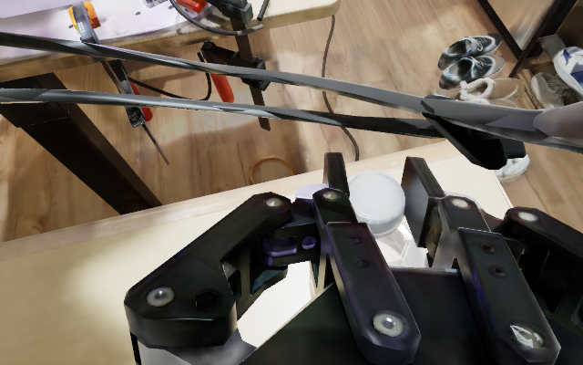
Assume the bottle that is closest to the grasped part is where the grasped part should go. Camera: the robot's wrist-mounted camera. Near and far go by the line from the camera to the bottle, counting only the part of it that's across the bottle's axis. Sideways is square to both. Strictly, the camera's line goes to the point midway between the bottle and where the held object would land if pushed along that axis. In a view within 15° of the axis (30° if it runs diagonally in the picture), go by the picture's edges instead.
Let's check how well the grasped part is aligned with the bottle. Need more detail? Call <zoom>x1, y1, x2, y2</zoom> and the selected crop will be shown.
<zoom>290, 100, 470, 280</zoom>
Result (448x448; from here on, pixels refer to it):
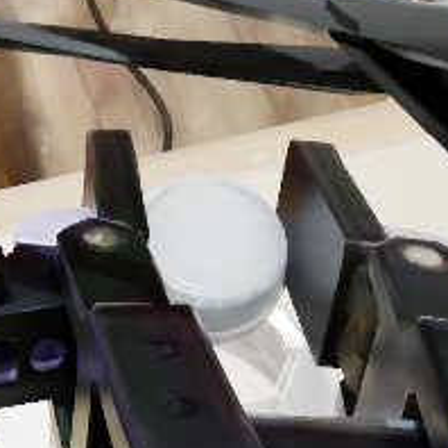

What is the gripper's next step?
Swing the grasped part's back end 8° nearer to the camera, pivoting on its leading end. Move the grasped part 9.1 mm to the right and 9.9 mm nearer to the camera. Then guide it straight on.
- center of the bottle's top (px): (227, 346)
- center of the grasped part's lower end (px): (196, 269)
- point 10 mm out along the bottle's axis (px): (236, 326)
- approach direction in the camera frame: [0.07, 0.46, 0.89]
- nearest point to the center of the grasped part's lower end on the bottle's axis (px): (231, 338)
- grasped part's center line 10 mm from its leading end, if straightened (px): (203, 245)
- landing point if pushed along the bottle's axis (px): (194, 279)
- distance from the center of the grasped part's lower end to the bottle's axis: 13.4 mm
